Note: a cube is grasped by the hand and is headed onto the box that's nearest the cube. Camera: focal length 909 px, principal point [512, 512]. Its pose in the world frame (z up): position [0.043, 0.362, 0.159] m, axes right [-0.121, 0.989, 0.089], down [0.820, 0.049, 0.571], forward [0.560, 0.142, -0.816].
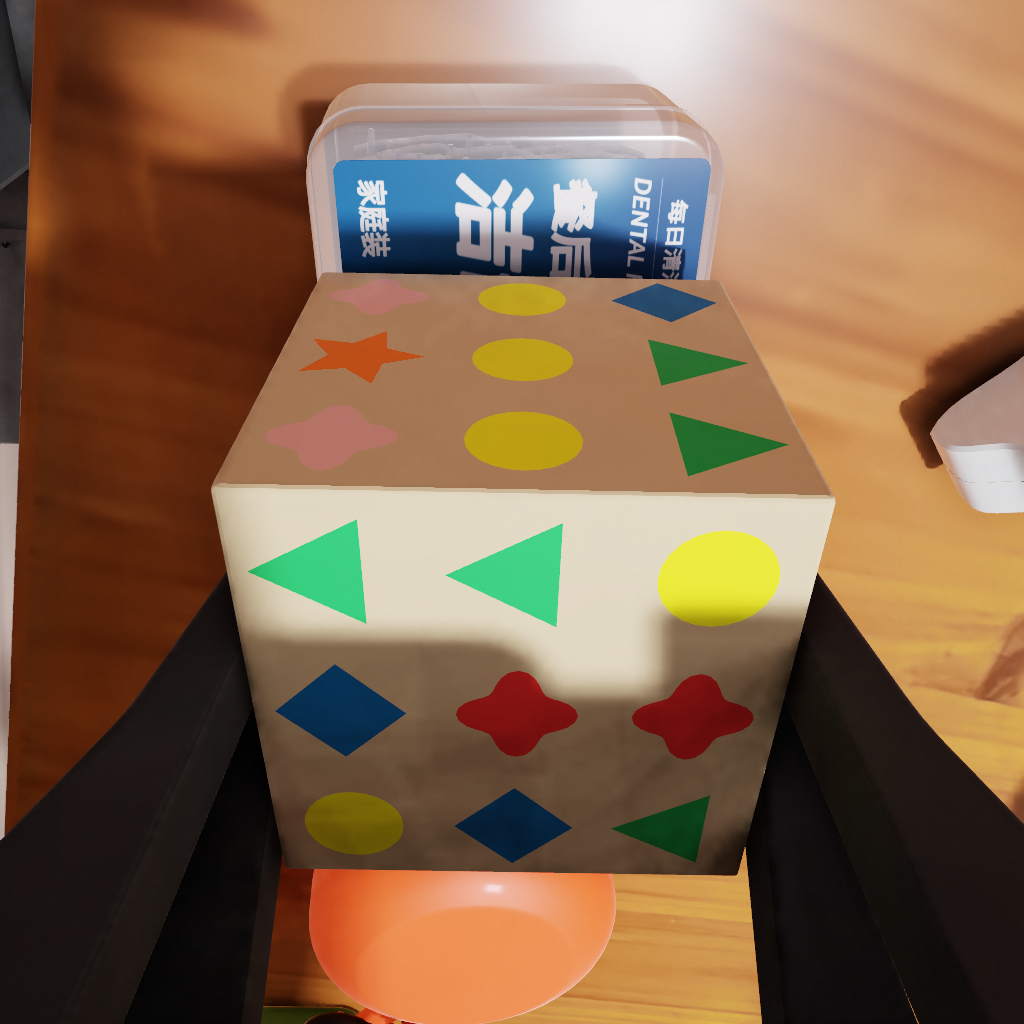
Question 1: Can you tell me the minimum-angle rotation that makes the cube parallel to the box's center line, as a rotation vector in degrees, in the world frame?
[-5, 0, 0]
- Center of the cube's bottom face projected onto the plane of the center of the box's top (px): [512, 421]
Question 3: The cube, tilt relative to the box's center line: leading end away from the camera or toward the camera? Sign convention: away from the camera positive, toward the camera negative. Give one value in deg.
2
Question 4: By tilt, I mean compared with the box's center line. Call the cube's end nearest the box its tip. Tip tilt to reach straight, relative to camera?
2° toward the camera.
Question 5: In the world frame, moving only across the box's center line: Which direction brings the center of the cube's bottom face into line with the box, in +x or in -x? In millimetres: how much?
-x, 0.6 mm
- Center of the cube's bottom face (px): [517, 448]
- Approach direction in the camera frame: [-0.09, -0.57, 0.82]
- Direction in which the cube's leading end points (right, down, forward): [0.00, -0.56, 0.83]
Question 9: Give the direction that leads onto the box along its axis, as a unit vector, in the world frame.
[0.00, 0.00, -1.00]
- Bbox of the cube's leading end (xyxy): [321, 270, 721, 590]
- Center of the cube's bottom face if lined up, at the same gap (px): [520, 445]
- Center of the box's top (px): [515, 418]
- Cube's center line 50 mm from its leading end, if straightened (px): [559, 684]
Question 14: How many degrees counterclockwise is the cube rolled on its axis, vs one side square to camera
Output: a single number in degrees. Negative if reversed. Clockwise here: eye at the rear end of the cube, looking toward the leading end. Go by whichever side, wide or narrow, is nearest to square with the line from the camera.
-1
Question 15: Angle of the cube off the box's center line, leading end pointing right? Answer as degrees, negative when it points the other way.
5
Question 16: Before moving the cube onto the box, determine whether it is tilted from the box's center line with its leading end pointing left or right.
Right
